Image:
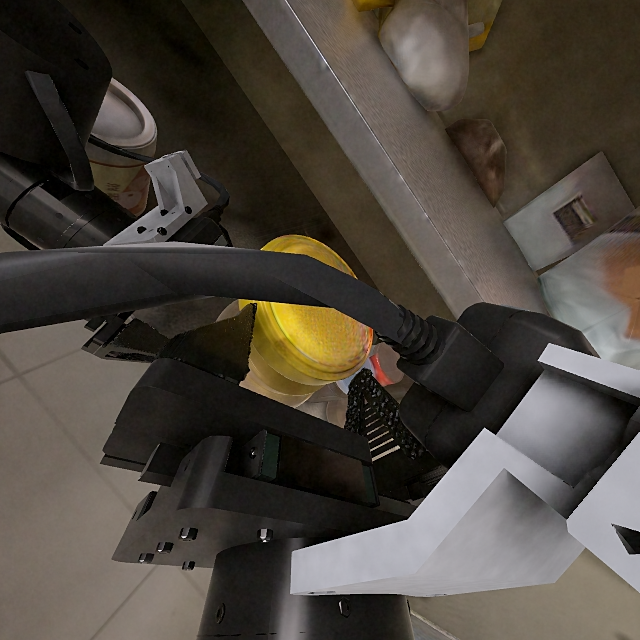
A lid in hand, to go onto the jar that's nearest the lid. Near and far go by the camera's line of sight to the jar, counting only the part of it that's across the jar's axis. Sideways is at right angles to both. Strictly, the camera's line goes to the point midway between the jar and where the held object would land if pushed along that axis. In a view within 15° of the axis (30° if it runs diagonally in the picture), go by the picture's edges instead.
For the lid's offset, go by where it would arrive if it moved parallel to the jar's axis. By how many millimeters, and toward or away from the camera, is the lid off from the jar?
3.9 mm toward the camera.
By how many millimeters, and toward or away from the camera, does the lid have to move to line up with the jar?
3.9 mm away from the camera.
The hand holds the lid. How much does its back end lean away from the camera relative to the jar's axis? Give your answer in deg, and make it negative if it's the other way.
0.7
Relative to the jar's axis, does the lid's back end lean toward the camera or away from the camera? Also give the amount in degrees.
0.7 degrees away
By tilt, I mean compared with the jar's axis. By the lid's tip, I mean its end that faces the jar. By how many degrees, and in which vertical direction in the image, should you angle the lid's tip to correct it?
3.4° down
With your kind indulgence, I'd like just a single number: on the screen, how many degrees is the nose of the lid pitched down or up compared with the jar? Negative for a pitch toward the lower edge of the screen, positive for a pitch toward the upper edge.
+3.4°
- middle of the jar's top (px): (297, 333)
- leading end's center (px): (309, 310)
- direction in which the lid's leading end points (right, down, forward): [-0.63, 0.32, 0.70]
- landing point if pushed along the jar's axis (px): (288, 325)
